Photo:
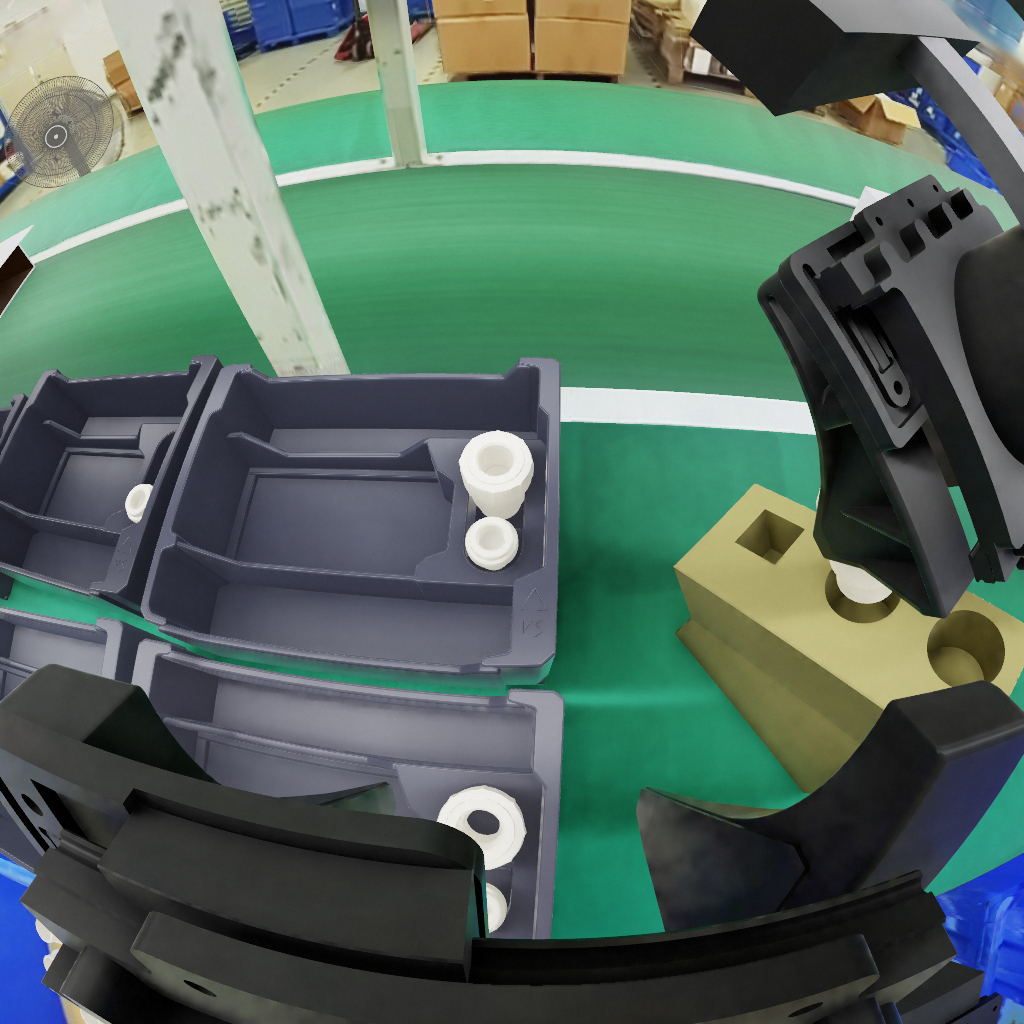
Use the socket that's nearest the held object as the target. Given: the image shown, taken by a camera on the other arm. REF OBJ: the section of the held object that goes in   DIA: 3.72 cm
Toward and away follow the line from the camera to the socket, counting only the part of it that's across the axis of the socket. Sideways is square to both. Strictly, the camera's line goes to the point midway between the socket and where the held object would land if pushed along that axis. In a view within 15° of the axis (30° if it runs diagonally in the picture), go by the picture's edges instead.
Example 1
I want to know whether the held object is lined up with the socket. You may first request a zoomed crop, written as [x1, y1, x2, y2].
[790, 520, 940, 670]
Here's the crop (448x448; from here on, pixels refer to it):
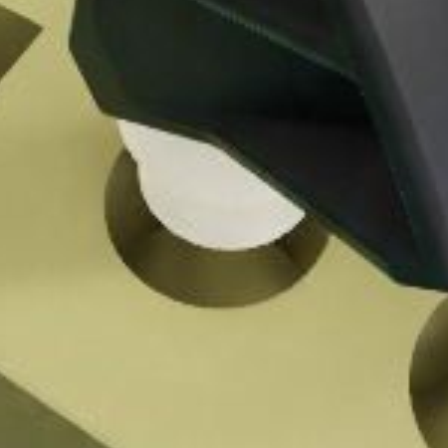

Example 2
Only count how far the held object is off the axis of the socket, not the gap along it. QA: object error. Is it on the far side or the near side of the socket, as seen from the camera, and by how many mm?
Far side, 3 mm

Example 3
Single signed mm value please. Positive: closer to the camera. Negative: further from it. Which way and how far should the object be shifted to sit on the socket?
3

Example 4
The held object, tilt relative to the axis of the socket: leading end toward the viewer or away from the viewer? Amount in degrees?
1 deg toward

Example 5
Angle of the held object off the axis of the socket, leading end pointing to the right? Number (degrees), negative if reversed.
1
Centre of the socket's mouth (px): (219, 201)
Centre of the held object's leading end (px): (229, 171)
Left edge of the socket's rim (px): (105, 189)
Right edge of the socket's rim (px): (334, 213)
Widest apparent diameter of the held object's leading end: 180 px
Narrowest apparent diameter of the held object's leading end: 156 px
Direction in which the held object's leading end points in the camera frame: [0.45, 0.69, 0.58]

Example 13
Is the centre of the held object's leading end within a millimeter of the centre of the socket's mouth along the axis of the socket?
No
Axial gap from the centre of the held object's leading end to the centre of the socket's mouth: 4 mm
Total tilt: 1 deg
